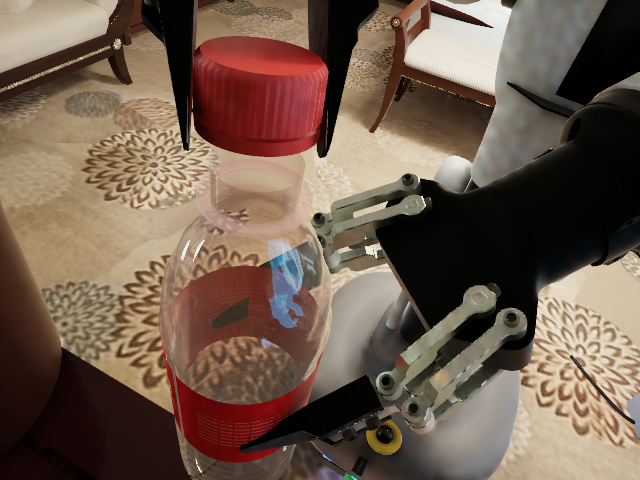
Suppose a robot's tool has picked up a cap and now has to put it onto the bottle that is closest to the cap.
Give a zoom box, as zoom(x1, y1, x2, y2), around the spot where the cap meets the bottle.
zoom(100, 30, 350, 280)
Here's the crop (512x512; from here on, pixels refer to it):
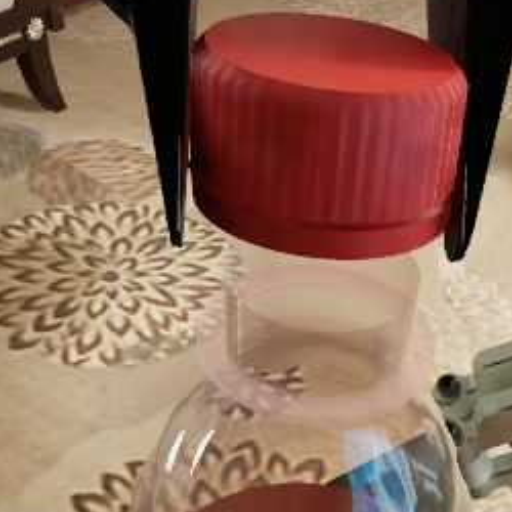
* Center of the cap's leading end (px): [323, 199]
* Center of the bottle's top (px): [319, 333]
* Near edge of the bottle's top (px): [312, 416]
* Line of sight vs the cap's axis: 66 degrees
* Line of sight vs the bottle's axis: 50 degrees
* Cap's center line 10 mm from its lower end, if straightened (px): [329, 122]
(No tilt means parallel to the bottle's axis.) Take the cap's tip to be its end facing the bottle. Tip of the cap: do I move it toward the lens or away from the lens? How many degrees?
Away from the lens, 7°
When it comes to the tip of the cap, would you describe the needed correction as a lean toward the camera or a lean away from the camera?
Away
